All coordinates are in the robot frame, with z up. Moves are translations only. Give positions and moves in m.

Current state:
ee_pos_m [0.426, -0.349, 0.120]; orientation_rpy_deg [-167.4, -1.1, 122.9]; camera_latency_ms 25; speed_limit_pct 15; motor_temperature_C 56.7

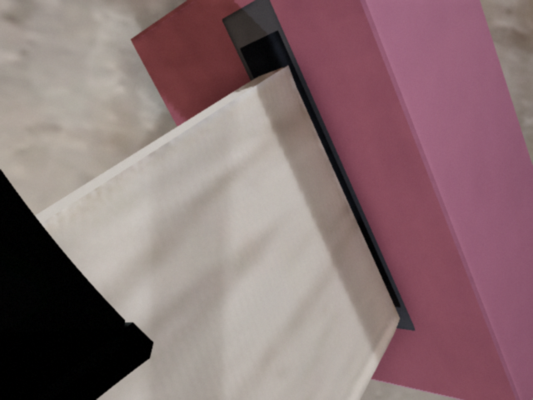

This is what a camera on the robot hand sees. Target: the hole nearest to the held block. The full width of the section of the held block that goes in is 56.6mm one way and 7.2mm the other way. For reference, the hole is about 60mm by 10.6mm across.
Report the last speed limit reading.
15%
